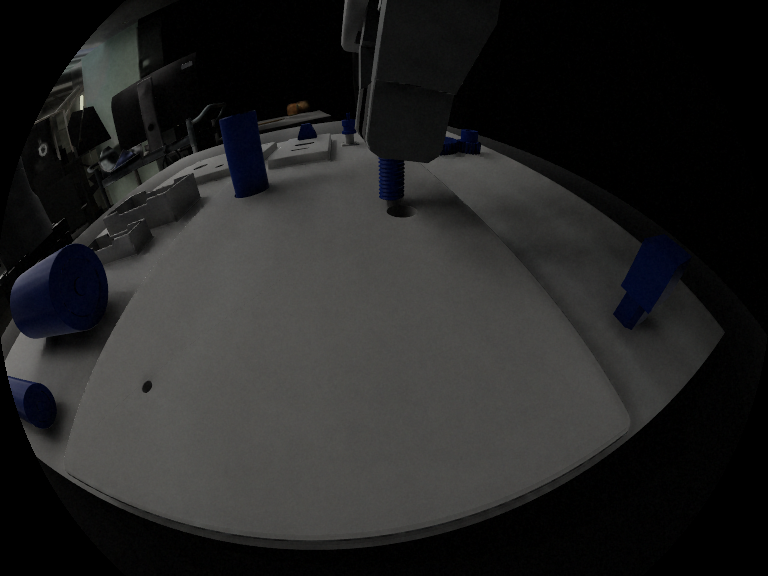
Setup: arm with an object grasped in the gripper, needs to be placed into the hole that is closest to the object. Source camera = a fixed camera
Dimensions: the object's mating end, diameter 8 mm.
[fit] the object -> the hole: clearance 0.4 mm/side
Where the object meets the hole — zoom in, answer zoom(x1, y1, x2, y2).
zoom(340, 150, 440, 250)
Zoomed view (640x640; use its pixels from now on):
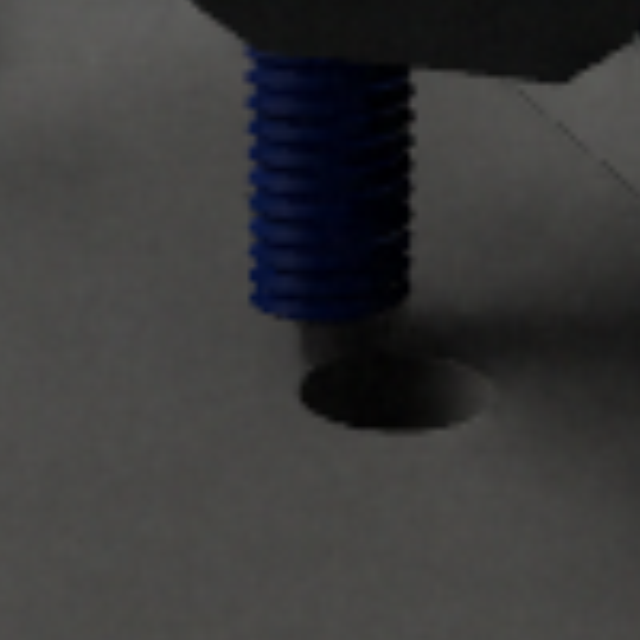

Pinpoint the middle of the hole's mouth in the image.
(396, 388)

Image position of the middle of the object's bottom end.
(330, 296)

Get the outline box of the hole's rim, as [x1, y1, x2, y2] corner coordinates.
[301, 352, 491, 429]

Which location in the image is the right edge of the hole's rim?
(492, 390)

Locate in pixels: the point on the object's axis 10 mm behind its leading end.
(330, 106)

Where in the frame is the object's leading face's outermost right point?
(412, 297)

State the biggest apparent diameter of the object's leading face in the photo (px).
161 px

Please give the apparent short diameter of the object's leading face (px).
55 px

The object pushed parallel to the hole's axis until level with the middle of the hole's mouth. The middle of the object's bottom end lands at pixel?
(331, 335)

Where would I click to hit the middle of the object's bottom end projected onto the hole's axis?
(397, 347)

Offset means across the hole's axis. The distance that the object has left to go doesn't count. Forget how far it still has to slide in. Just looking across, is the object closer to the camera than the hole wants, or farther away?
farther away

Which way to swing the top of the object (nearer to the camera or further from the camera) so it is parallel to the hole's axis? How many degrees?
Nearer, 1°

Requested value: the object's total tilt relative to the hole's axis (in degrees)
1°
